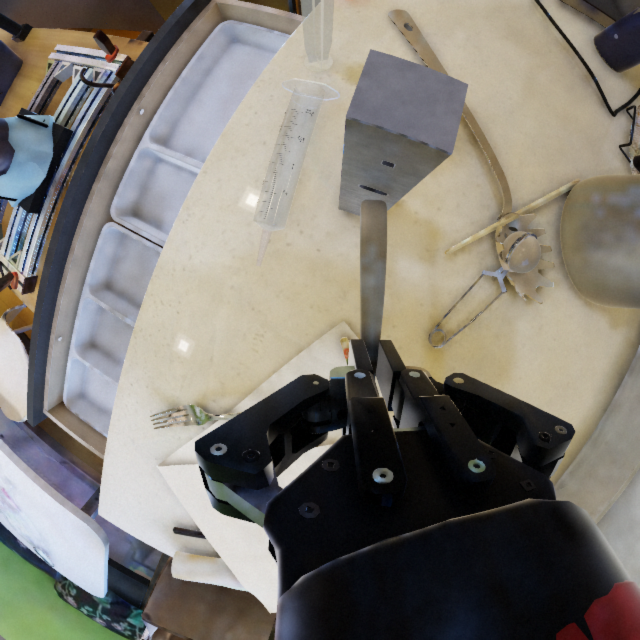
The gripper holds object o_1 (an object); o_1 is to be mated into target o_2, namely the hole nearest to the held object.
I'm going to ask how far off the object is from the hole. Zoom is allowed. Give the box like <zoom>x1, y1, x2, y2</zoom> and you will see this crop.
<zoom>280, 160, 420, 300</zoom>
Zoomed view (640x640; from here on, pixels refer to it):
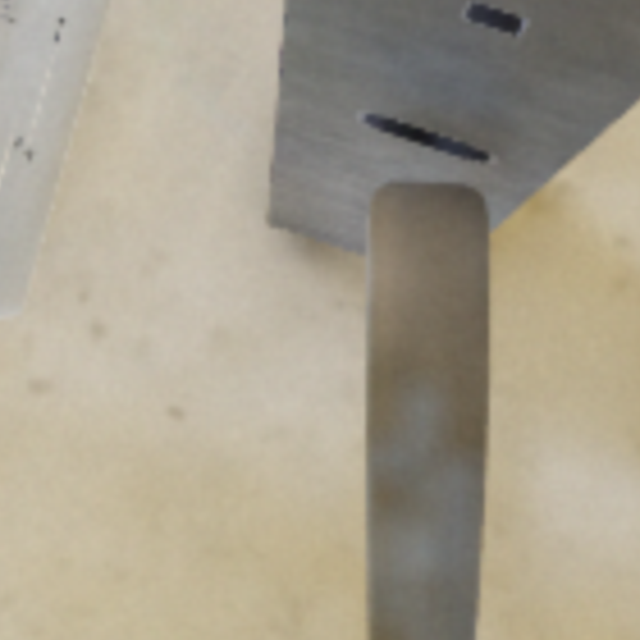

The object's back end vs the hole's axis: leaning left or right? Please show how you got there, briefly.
Leading end at [428, 183]
30 mm back along its center line: [426, 426]
If it were straight, that would be at [354, 415]
The difference has a component of 70.3 px right
At about 8.45 px/mm, that's 70.3 / 8.45 = 8.3 mm
Its back end leans asin(8.3 / 30) = 16° that way, so its leading end points left
Final answer: right
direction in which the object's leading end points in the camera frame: [0.03, -1.00, -0.09]
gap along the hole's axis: 7.4 mm
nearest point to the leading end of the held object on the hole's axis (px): [409, 191]
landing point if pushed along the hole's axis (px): [446, 127]
